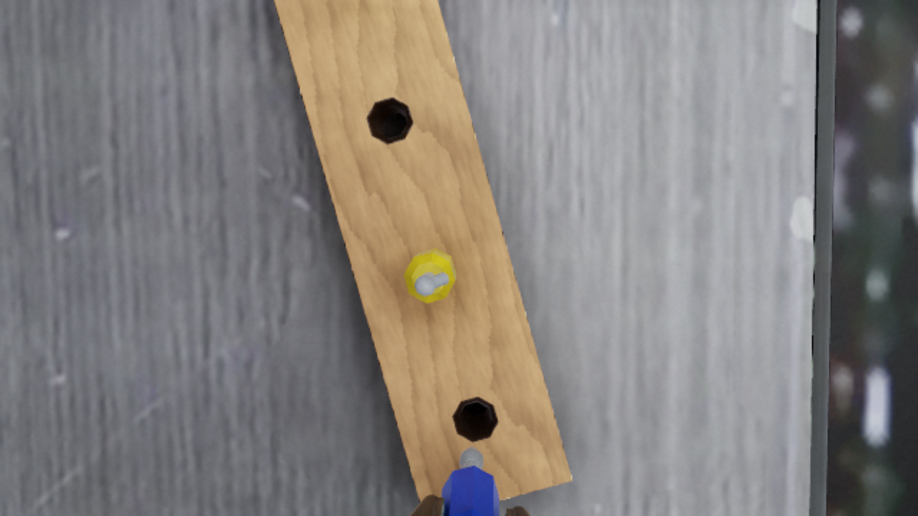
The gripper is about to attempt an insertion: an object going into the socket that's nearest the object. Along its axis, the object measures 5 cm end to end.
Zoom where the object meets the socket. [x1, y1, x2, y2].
[390, 326, 580, 516]
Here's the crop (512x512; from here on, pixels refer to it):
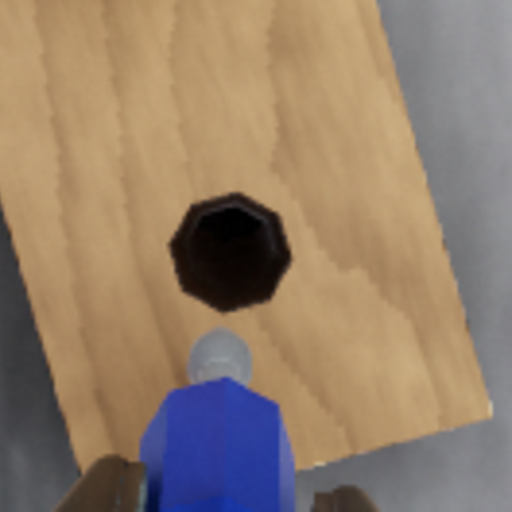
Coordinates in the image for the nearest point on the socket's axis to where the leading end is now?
[231, 307]
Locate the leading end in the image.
[221, 336]
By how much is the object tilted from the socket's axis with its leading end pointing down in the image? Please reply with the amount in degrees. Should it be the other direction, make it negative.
-8
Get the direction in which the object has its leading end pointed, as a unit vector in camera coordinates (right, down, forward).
[0.03, -0.20, 0.98]
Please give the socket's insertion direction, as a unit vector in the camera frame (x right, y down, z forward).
[0.01, -0.06, 1.00]
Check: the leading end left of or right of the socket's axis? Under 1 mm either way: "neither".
neither
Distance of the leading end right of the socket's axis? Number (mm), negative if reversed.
-1
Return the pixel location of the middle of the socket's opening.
[230, 253]
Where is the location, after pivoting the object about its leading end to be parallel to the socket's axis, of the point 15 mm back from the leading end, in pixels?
[221, 399]
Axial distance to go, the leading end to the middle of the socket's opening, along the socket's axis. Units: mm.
Unclear when looking along the axis: roughly 1 to 21 mm. A look from the side would help.
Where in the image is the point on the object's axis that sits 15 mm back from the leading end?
[217, 431]
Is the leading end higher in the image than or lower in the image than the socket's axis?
lower
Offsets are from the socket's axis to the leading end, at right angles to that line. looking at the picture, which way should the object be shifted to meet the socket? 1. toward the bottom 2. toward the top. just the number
2
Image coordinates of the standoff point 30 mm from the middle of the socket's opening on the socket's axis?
[232, 363]
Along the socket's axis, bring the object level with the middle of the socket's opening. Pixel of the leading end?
[221, 278]
